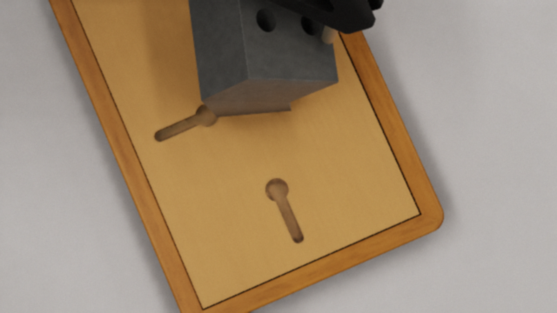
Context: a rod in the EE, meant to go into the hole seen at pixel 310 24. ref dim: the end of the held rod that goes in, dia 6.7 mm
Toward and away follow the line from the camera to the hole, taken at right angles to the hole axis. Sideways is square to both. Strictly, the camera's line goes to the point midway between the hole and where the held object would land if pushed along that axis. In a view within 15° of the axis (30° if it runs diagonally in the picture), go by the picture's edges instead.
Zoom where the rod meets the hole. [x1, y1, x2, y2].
[280, 0, 380, 100]
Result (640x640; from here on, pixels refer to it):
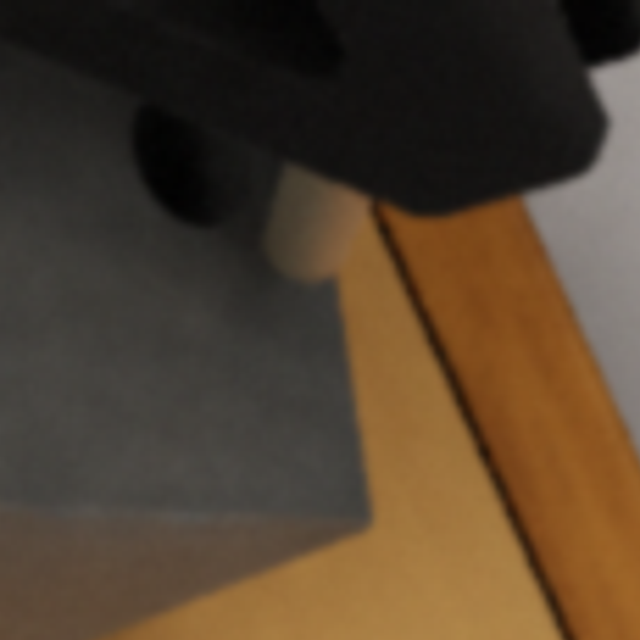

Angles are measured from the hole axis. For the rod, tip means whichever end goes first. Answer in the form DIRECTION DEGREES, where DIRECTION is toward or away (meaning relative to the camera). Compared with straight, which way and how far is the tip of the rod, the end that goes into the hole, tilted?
away 18.0

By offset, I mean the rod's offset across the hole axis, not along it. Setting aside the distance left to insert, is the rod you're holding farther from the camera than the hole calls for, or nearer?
Farther

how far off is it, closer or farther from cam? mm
farther, 1.7 mm
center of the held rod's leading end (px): [304, 248]
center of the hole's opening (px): [192, 155]
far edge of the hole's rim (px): [242, 131]
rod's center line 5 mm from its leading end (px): [320, 203]
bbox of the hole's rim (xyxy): [132, 82, 252, 227]
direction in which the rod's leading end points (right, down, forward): [-0.16, 0.43, 0.89]
